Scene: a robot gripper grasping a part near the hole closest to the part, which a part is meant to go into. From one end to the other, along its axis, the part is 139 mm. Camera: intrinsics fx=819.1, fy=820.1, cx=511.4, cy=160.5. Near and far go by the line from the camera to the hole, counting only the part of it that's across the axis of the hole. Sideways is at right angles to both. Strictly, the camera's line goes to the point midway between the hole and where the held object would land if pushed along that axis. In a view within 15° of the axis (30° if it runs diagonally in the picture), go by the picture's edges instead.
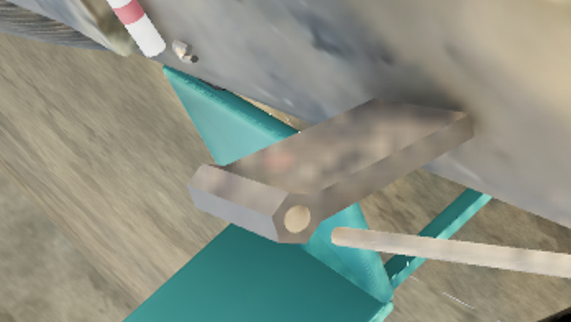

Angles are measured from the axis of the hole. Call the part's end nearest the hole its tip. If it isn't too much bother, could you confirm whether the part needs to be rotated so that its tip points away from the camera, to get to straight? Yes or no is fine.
Yes
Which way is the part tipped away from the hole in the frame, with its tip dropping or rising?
dropping
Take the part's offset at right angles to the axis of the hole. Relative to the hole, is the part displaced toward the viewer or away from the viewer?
Away from the viewer
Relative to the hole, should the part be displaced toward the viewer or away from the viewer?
Toward the viewer
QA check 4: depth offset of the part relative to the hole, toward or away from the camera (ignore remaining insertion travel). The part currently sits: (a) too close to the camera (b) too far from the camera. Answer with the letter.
b
